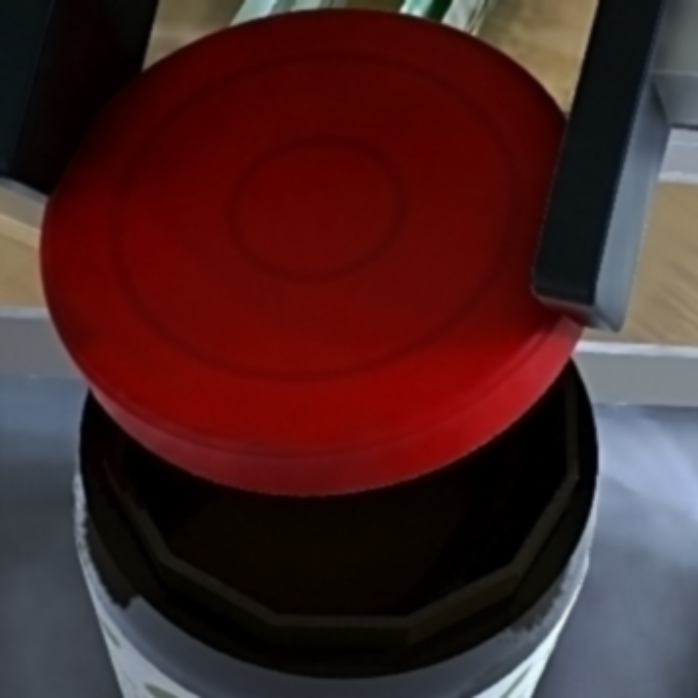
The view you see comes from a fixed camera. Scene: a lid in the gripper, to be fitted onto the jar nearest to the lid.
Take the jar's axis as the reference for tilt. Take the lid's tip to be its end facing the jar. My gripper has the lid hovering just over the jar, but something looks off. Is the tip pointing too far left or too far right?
Too far right.
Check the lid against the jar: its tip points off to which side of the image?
Right
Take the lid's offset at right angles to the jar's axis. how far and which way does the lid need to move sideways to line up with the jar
2.0 mm right
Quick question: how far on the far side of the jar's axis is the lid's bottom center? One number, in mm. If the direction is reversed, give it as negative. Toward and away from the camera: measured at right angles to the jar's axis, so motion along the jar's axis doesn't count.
+16.0
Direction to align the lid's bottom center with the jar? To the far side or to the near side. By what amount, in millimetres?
Near side, 16.0 mm
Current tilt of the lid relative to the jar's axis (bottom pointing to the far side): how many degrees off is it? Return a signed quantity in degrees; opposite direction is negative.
-2.0
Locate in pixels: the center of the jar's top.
[351, 412]
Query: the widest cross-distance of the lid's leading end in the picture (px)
537 px
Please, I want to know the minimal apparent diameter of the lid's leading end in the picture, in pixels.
430 px
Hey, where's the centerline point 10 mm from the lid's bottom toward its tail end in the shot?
[319, 212]
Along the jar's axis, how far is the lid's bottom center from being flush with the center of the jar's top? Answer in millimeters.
8.9 mm
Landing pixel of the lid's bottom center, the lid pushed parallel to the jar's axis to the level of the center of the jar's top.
[336, 299]
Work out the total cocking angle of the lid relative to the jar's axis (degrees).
12.1°
